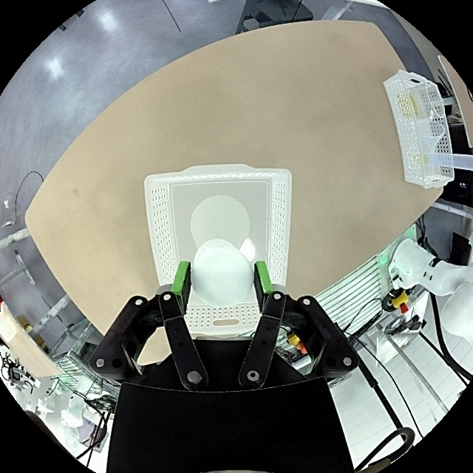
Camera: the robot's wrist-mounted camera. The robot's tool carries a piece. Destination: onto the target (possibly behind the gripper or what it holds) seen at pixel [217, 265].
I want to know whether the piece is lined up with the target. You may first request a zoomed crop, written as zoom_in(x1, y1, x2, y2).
zoom_in(170, 200, 290, 320)
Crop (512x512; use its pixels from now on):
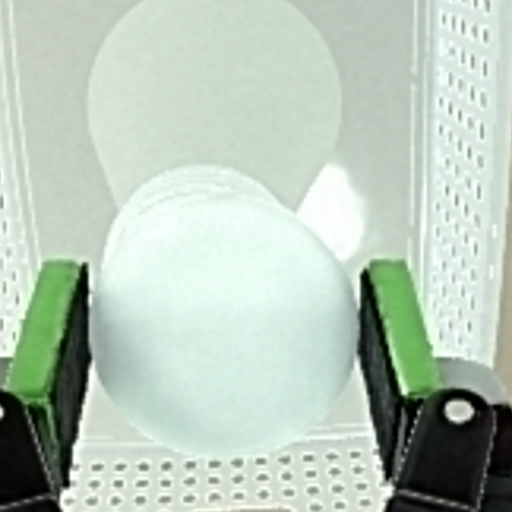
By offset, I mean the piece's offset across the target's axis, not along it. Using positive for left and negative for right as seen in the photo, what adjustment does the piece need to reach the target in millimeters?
+5 mm
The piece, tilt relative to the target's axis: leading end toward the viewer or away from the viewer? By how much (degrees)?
Away, 17 deg
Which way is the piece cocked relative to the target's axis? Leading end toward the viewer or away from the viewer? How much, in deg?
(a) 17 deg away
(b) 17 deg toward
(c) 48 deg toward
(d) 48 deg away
a
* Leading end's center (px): (224, 319)
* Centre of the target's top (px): (202, 281)
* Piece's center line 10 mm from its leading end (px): (223, 330)
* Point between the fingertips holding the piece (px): (223, 295)
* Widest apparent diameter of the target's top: 201 px
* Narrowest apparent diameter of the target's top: 180 px
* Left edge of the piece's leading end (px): (96, 313)
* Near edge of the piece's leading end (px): (229, 192)
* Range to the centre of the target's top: 18.3 cm
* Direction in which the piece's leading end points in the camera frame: [-0.07, 0.00, 1.00]
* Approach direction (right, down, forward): [-0.06, -0.30, 0.95]
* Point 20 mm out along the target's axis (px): (199, 324)
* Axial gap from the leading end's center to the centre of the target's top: 17 mm
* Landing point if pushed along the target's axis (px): (224, 283)
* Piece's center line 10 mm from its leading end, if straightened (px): (223, 344)
